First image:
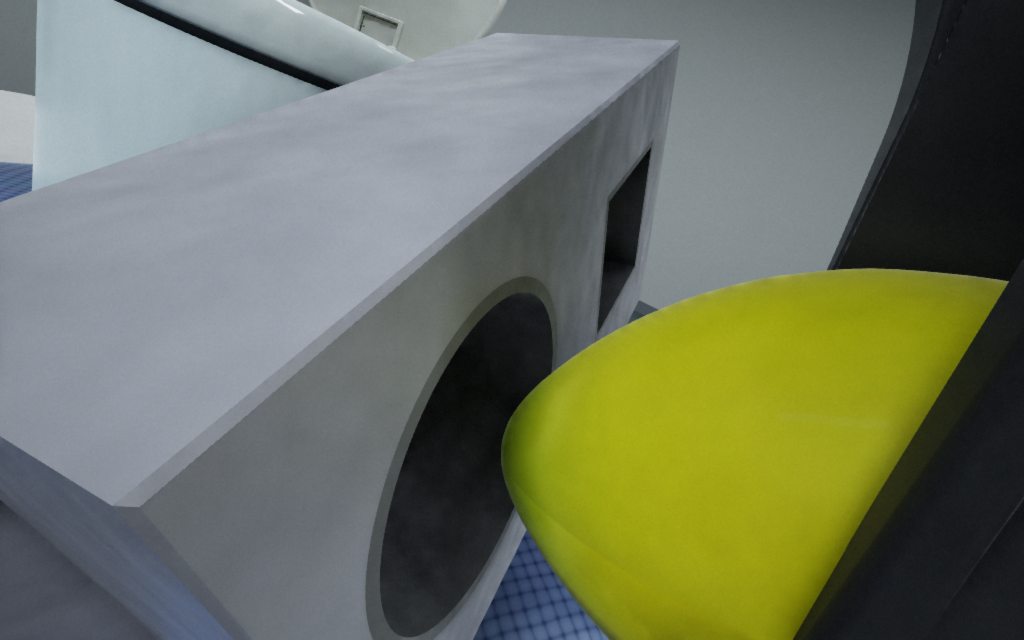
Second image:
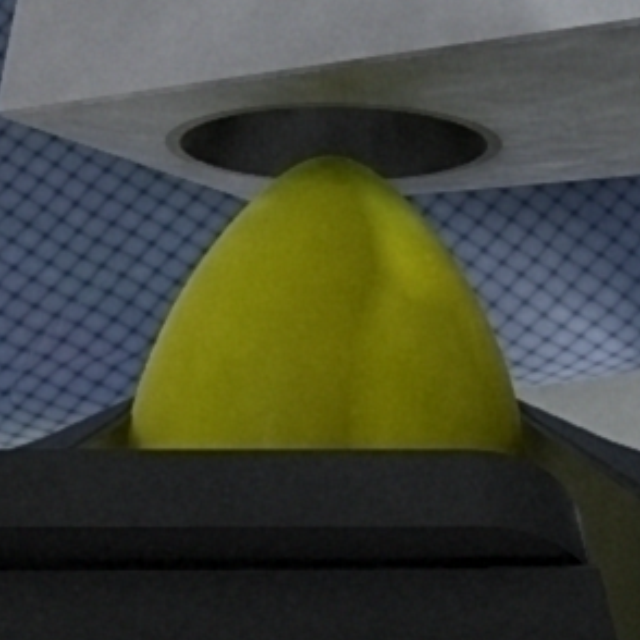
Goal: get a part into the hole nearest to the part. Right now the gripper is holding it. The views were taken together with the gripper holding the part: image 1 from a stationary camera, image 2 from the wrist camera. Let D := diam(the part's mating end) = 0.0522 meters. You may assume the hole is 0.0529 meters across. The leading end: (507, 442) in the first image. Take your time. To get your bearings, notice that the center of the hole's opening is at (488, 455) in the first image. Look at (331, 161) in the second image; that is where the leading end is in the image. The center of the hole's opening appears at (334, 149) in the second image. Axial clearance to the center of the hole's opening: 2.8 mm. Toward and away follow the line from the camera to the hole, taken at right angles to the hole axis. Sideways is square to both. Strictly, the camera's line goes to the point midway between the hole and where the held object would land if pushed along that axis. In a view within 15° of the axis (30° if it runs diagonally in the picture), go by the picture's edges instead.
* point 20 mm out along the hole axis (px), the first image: (612, 503)
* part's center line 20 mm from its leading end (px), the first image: (640, 467)
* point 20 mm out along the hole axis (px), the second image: (331, 274)
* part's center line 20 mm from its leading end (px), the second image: (328, 286)
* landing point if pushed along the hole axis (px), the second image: (331, 144)
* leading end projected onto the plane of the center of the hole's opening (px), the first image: (491, 436)
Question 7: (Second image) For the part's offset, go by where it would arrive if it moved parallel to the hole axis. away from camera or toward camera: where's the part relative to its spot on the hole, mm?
toward camera, 3.6 mm
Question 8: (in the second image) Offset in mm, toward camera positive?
3.6 mm
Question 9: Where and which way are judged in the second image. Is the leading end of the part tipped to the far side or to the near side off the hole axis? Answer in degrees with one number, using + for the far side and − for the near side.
+10
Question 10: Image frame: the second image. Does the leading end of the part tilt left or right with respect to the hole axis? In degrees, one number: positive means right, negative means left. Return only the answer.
0
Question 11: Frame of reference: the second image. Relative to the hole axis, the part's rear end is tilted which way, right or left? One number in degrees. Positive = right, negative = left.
0
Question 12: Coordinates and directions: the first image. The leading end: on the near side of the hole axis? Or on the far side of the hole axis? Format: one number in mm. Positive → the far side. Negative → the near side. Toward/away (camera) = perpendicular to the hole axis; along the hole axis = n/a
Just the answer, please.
-2.1
